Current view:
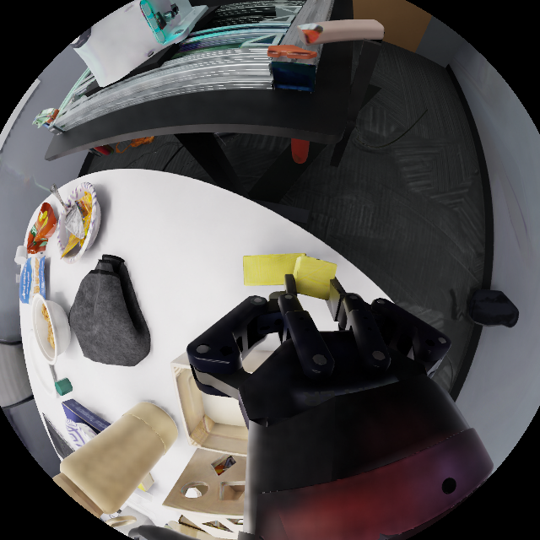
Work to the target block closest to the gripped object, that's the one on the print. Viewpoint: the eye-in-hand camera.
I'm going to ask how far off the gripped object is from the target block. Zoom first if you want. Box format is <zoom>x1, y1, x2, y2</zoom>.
<zoom>200, 130, 440, 370</zoom>
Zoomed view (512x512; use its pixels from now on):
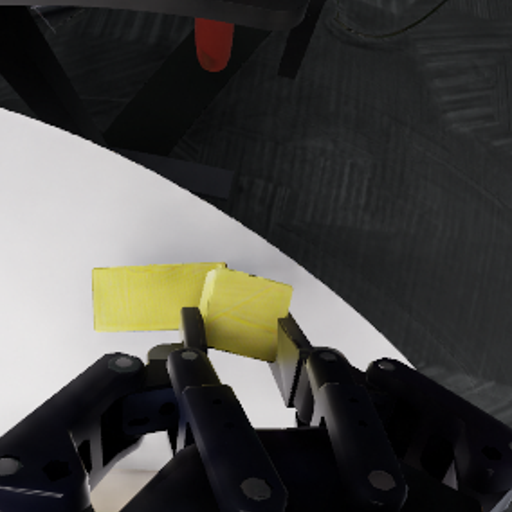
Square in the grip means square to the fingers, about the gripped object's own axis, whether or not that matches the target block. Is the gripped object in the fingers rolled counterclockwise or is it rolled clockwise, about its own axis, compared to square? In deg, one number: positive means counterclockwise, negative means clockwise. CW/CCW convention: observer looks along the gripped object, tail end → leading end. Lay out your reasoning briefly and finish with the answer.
Across its leading end, its midline runs from [225, 347] to [241, 279]
Square in the fingers, that would run from [232, 348] to [234, 278]
So it's rolled about 12° clockwise
Answer: -12
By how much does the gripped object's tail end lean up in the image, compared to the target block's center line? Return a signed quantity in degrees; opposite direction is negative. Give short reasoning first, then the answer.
Leading end at [233, 313]
20 mm back along its center line: [242, 314]
If it were straight, that would be at [238, 314]
The difference has a component of 0.8 px down in the image
At about 2.65 px/mm, that's 0.8 / 2.65 = 0.3 mm
Its tail end leans asin(0.3 / 20) = 1° that way, so its leading end points up in the image
Answer: -1
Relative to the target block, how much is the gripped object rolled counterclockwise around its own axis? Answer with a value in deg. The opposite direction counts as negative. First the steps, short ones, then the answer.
Across its leading end, its midline runs from [225, 347] to [241, 279]
Matched to the target block, that would run from [234, 348] to [232, 278]
So it's rolled about 16° clockwise
Answer: -16
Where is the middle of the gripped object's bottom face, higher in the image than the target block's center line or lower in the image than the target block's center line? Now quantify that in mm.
lower, 7.1 mm
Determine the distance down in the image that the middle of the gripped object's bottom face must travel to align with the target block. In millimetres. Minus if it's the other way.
-7.1
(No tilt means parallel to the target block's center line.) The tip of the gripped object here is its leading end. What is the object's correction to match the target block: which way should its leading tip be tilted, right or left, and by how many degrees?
Right, 5 degrees
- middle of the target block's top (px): [159, 297]
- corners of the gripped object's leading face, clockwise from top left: [207, 270], [275, 288], [258, 355], [190, 339]
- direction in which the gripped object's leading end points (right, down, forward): [0.01, 0.01, 1.00]
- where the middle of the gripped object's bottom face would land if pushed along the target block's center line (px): [233, 313]
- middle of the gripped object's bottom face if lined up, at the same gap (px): [159, 297]
